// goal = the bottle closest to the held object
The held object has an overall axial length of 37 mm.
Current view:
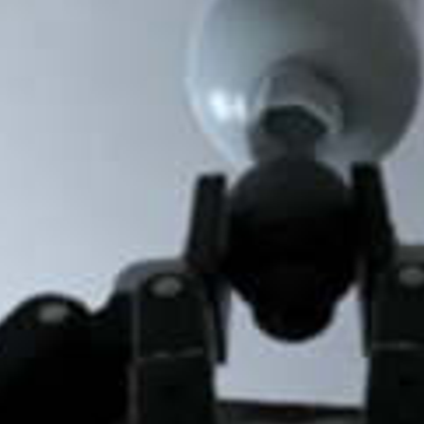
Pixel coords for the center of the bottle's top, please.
x=290, y=140
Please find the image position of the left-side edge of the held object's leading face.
x=226, y=200
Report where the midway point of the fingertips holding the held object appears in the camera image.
x=290, y=208
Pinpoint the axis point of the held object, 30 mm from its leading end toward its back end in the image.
x=292, y=294
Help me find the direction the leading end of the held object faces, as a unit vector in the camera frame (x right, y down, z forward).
[0.06, -0.56, 0.83]
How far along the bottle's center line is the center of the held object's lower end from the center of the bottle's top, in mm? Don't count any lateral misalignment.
23.1 mm
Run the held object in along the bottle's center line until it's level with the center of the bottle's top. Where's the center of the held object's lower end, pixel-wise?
x=300, y=158
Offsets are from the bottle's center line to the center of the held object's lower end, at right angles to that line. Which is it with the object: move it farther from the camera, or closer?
Move it closer to the camera, 4.1 mm.
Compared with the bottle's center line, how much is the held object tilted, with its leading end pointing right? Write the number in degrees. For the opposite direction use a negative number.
-6
